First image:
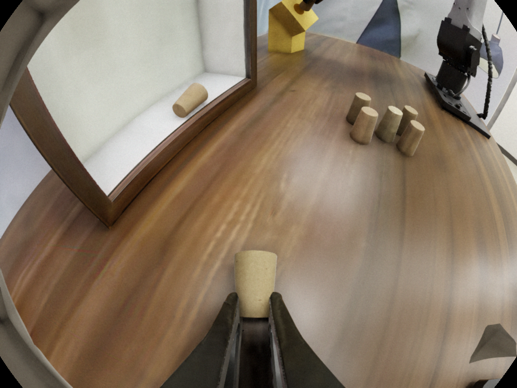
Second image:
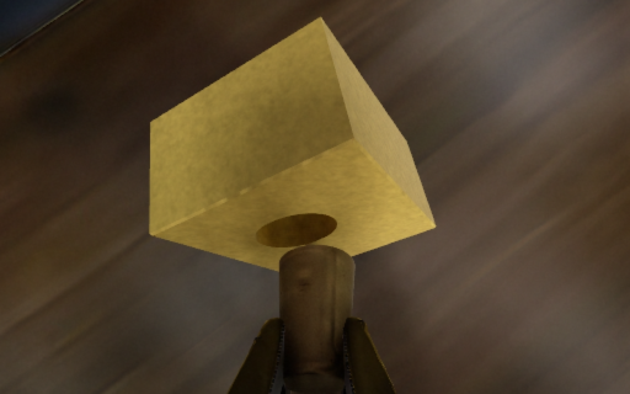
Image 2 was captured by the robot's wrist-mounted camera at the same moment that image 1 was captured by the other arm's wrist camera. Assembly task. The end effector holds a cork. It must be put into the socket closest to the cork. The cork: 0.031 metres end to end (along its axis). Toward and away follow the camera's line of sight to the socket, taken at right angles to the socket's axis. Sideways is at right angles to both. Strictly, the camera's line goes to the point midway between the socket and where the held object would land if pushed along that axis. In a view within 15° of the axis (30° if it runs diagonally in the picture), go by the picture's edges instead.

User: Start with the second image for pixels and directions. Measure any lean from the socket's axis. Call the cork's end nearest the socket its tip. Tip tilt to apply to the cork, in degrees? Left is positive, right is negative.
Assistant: +11°
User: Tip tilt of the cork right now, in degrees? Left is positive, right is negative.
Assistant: -11°
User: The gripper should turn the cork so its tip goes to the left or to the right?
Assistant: So the tip goes to the left.
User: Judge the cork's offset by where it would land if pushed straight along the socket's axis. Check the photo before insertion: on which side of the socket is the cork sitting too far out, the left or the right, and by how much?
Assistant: The right, 3.9 mm
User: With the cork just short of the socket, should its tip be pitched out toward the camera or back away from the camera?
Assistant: Out toward the camera
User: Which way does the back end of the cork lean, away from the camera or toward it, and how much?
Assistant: Toward the camera, 15 degrees.
